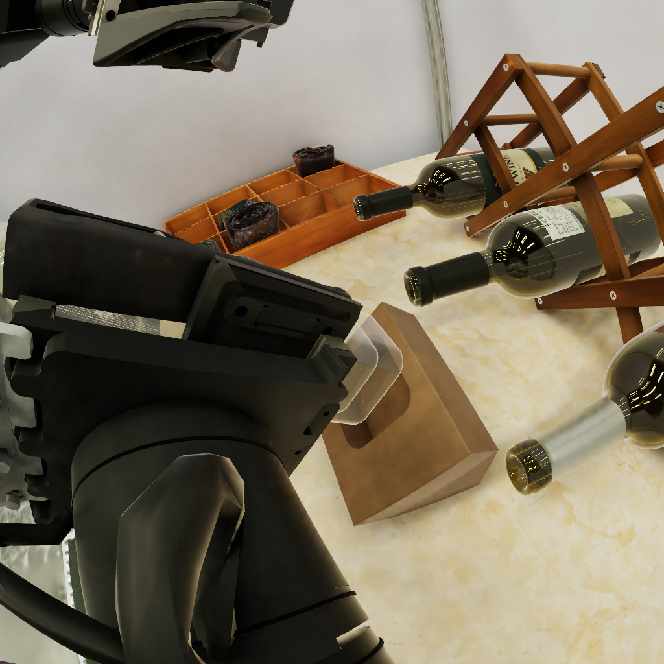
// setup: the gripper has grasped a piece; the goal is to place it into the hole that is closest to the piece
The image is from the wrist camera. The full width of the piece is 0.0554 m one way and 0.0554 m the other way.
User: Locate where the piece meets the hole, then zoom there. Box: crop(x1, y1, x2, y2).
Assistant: crop(280, 270, 530, 520)
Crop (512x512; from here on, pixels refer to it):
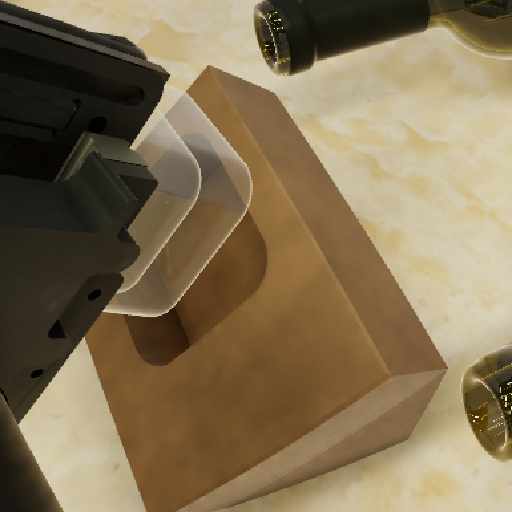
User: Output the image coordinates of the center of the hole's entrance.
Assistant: (173, 249)
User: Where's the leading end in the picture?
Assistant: (173, 202)
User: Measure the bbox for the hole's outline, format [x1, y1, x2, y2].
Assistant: [92, 117, 280, 380]
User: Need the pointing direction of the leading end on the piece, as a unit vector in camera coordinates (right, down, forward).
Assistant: [0.80, 0.25, 0.54]
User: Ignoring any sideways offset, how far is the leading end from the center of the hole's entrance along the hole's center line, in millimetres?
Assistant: 5 mm
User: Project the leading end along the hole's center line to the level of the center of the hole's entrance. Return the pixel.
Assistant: (185, 205)
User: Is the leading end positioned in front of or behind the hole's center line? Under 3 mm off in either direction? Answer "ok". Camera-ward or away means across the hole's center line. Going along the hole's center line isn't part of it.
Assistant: ok
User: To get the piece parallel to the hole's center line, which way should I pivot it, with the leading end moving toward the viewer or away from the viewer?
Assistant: away
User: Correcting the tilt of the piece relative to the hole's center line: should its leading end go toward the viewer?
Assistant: no
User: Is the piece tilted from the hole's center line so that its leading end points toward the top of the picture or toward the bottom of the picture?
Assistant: down
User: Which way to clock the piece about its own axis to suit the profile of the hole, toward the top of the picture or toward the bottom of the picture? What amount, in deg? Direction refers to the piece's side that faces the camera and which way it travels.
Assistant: down, 10°
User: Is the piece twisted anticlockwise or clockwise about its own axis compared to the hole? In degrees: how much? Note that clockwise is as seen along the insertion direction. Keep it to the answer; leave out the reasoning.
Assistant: anticlockwise, 10°
